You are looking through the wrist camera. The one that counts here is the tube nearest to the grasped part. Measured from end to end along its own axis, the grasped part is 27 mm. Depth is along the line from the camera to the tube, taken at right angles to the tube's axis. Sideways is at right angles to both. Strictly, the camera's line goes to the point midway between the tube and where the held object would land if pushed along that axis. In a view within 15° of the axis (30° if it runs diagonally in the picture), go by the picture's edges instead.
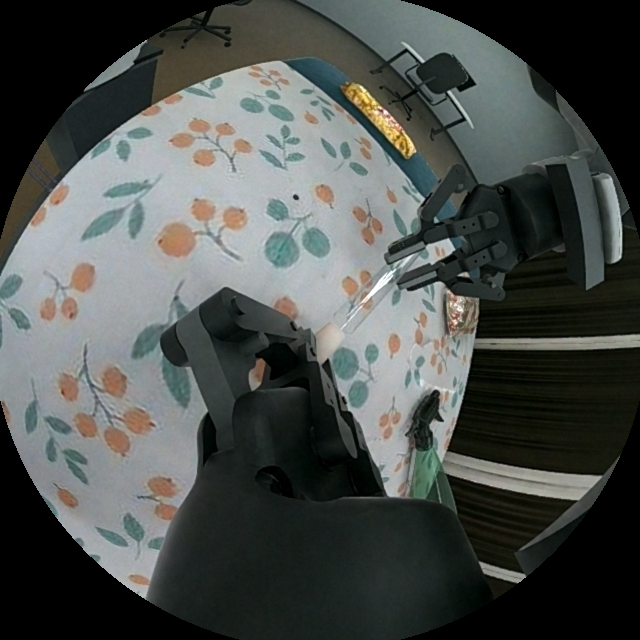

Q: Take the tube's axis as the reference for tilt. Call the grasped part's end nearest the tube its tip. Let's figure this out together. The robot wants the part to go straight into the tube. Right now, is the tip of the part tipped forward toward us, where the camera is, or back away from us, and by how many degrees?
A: Forward toward us, 12.4 degrees.
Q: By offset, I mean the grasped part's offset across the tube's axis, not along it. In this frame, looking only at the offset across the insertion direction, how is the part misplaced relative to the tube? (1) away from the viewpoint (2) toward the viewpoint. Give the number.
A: 1
